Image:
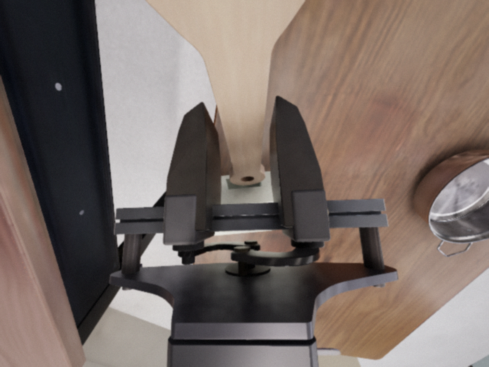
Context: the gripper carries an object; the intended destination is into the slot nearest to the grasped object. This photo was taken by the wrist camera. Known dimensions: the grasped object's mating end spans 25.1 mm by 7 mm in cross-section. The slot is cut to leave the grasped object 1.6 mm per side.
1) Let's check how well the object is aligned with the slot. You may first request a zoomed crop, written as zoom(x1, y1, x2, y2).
zoom(130, 50, 330, 250)
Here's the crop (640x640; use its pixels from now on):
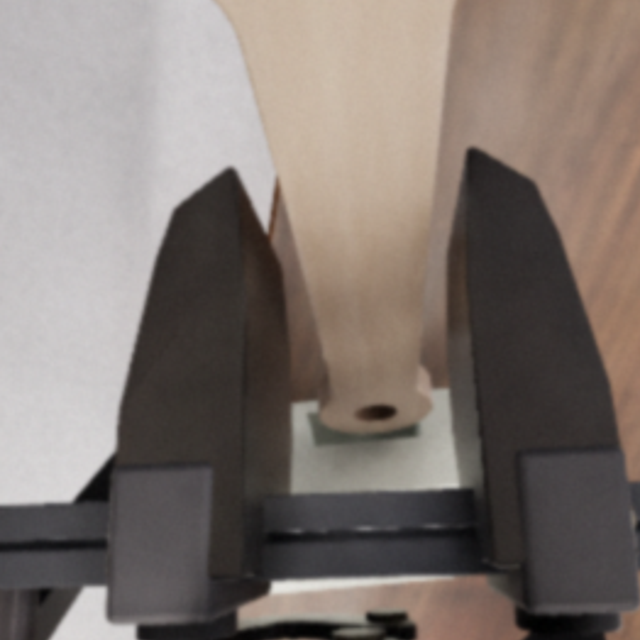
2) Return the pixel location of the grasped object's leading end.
[376, 419]
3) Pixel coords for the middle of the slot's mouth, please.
[363, 424]
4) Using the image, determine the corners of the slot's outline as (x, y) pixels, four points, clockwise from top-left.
[306, 413], [417, 402], [422, 436], [307, 447]
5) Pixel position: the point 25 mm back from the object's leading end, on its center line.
[372, 375]
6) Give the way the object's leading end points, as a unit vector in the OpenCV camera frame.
[0.05, 0.34, 0.94]
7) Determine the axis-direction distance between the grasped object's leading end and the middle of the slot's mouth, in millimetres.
5
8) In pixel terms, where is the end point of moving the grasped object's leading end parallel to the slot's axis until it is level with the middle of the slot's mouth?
[377, 430]
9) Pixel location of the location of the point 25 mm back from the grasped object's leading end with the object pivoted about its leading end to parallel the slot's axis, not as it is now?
[370, 350]
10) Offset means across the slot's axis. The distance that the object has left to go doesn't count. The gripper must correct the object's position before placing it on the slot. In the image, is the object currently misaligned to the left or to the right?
To the right
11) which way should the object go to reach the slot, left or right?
left
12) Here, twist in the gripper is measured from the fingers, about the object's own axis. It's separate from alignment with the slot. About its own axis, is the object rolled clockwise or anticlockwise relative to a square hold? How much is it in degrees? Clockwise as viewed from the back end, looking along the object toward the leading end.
4° anticlockwise
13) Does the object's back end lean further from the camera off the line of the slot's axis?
No
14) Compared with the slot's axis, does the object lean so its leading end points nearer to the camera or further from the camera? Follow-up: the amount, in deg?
13° further
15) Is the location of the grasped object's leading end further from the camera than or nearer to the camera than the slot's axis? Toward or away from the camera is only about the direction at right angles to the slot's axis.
Nearer
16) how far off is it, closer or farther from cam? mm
closer, 2 mm
